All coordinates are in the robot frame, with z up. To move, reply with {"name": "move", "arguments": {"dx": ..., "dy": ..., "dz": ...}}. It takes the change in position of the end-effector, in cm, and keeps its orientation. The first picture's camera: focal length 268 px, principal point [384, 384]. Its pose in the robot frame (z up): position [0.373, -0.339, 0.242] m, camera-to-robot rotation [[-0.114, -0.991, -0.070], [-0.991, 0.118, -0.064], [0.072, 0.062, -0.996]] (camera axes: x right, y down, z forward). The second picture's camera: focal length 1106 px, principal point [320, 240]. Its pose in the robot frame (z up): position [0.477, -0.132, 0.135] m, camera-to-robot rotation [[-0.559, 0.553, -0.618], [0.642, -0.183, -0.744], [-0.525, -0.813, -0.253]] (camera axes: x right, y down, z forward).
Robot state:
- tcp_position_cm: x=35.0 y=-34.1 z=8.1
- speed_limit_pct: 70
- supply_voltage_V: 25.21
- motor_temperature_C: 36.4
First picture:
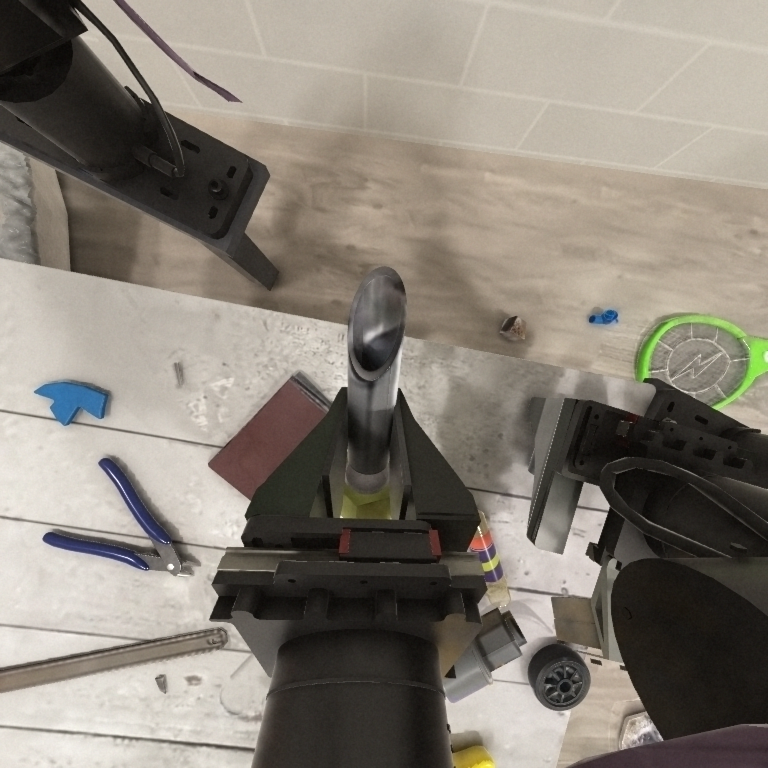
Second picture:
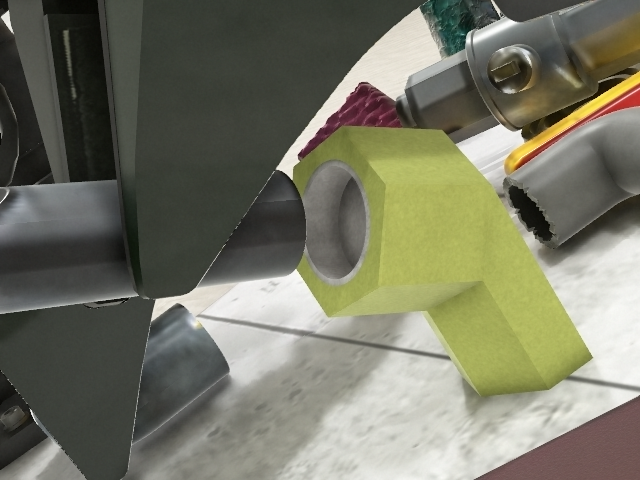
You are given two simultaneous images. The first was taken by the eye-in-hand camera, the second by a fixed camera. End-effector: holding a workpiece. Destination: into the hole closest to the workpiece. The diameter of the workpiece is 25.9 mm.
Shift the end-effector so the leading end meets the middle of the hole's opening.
{"name": "move", "arguments": {"dx": -1.3, "dy": 0.2, "dz": -0.9}}
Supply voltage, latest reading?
25.21 V
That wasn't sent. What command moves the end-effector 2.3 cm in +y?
{"name": "move", "arguments": {"dx": 0.0, "dy": 2.3, "dz": 0.0}}
